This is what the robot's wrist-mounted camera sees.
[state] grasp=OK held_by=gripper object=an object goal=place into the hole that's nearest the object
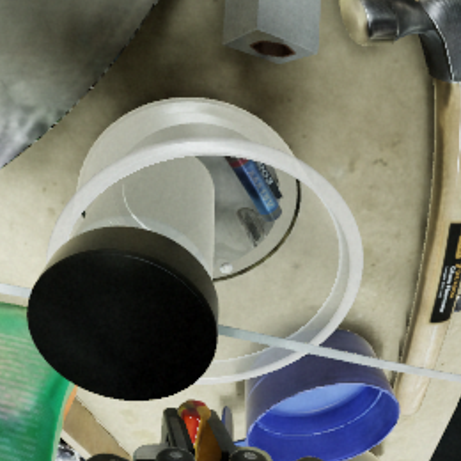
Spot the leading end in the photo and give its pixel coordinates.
(195, 407)
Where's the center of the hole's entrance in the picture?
(272, 49)
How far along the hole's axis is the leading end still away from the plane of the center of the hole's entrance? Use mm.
128.3 mm
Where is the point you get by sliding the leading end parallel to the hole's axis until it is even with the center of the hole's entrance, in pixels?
(251, 40)
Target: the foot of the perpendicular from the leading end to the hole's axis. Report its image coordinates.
(214, 405)
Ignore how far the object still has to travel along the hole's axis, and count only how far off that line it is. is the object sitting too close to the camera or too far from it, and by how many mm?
too close to the camera, 5.1 mm
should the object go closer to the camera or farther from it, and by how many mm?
farther from the camera, 5.1 mm
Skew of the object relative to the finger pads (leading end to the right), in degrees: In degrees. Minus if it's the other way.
1
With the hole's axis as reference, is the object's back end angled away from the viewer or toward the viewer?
Away
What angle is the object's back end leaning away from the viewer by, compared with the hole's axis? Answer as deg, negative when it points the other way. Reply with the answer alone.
8
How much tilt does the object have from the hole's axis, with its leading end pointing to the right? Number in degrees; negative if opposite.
0
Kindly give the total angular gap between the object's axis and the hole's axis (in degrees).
8 deg
